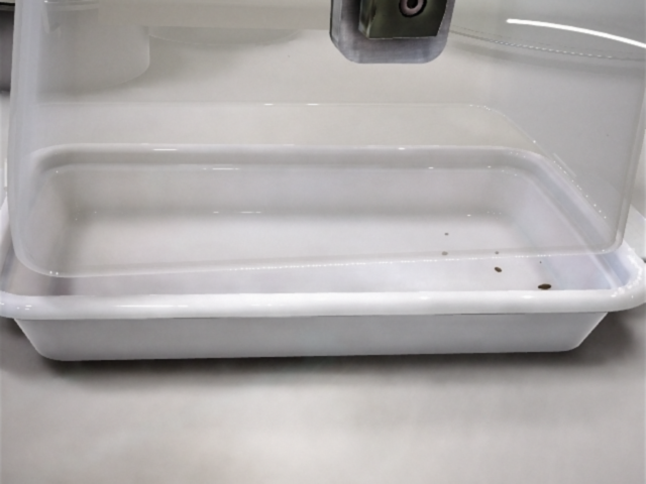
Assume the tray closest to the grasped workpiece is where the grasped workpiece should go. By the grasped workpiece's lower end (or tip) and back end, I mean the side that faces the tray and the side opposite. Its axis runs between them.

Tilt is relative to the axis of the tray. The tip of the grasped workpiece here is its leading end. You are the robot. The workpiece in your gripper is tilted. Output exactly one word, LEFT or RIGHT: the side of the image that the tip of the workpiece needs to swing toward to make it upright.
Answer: RIGHT

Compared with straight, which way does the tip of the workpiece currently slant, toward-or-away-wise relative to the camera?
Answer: Away from the camera

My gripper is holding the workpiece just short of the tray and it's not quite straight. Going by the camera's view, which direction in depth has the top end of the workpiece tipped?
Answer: Toward the camera

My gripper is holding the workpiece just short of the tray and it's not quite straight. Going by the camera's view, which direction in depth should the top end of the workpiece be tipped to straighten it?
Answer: Away from the camera

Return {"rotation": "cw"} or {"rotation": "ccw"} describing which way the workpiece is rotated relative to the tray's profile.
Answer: {"rotation": "ccw"}

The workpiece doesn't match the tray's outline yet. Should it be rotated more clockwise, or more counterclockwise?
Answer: It should be rotated more clockwise.
